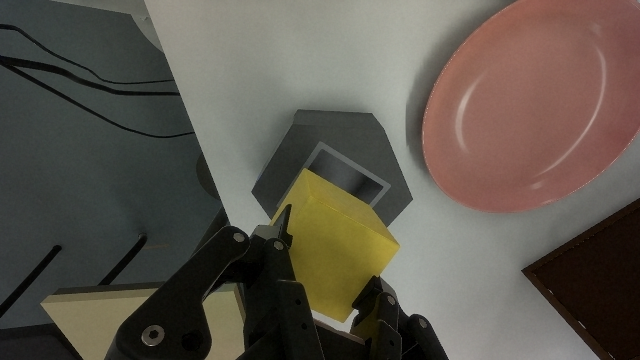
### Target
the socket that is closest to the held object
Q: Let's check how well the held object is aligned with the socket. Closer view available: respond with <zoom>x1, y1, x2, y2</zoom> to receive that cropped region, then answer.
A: <zoom>190, 90, 460, 360</zoom>
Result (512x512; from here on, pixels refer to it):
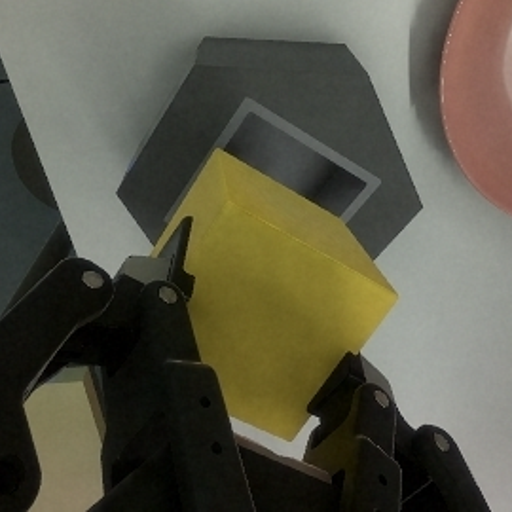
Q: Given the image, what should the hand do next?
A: Tilt the held object's back end 6° left and 10° away from the camera, pivoting on its leading end. Shift the held object 13.0 mm right. Then slide it straight in.
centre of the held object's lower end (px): [241, 244]
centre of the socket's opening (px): [270, 201]
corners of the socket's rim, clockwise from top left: [249, 110], [368, 183], [288, 277], [176, 218]
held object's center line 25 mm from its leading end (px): [248, 273]
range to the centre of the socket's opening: 23.9 cm
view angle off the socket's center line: 30°
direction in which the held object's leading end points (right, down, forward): [-0.10, -0.28, 0.95]
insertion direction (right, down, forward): [0.00, -0.44, 0.90]
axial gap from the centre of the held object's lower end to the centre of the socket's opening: 36.0 mm
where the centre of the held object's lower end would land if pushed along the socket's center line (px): [242, 200]
